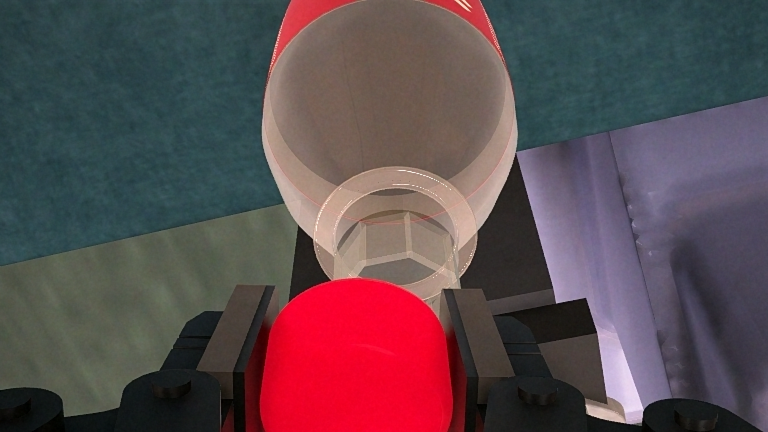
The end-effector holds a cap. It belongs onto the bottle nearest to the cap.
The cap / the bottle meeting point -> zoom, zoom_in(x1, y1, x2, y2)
zoom_in(200, 112, 520, 432)
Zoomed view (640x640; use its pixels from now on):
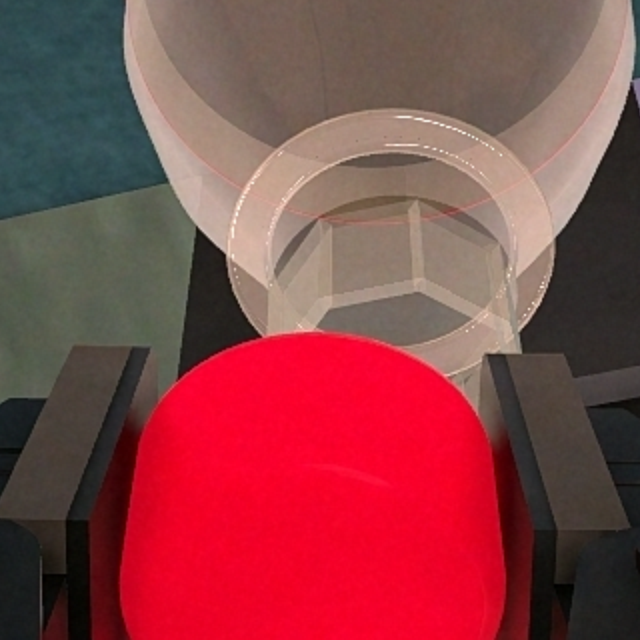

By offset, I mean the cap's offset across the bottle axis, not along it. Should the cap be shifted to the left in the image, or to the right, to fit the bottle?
It should be shifted to the right.

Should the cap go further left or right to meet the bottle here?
right

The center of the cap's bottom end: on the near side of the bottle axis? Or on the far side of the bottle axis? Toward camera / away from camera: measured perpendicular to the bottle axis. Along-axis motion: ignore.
near side

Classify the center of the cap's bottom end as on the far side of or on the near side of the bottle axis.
near side
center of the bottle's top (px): (397, 386)
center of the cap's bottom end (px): (314, 464)
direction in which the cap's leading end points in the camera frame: [-0.01, -0.55, 0.84]
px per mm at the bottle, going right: 11.1
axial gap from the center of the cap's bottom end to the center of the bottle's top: 14.6 mm
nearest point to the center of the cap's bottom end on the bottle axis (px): (401, 494)
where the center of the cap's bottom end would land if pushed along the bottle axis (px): (317, 358)
